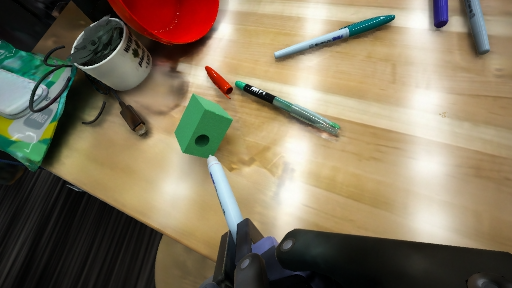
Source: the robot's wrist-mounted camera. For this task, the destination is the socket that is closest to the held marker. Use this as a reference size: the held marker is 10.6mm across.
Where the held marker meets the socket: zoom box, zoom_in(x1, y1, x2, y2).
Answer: zoom_in(160, 100, 260, 200)
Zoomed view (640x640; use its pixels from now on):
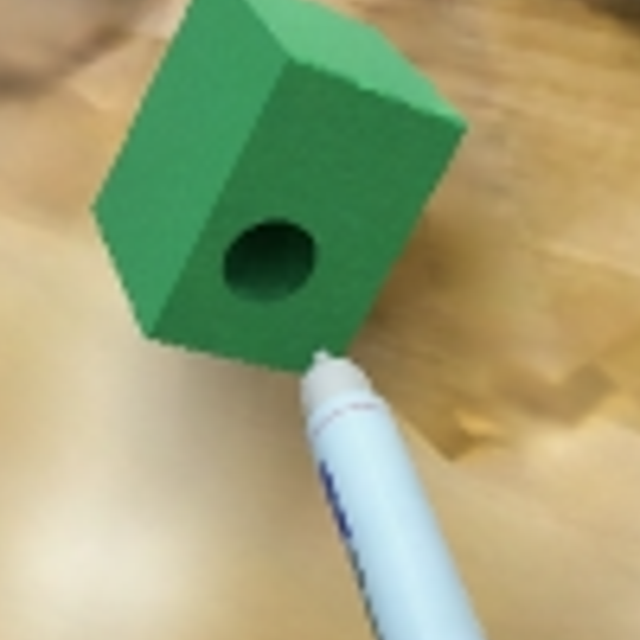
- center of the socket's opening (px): (270, 262)
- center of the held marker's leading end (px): (319, 352)
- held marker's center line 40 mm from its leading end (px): (404, 572)
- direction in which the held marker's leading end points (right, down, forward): [-0.39, -0.57, 0.72]
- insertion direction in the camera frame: [-0.47, -0.49, 0.73]
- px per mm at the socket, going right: 7.2
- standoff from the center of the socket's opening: 21 mm
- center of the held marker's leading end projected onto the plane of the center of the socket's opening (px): (274, 274)
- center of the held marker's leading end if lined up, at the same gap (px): (315, 339)
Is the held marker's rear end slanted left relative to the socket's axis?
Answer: yes
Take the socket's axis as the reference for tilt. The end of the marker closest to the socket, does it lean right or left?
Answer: It leans right.
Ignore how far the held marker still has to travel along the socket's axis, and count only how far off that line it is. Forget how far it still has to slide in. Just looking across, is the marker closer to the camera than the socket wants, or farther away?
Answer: farther away
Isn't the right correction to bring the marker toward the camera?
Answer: Yes
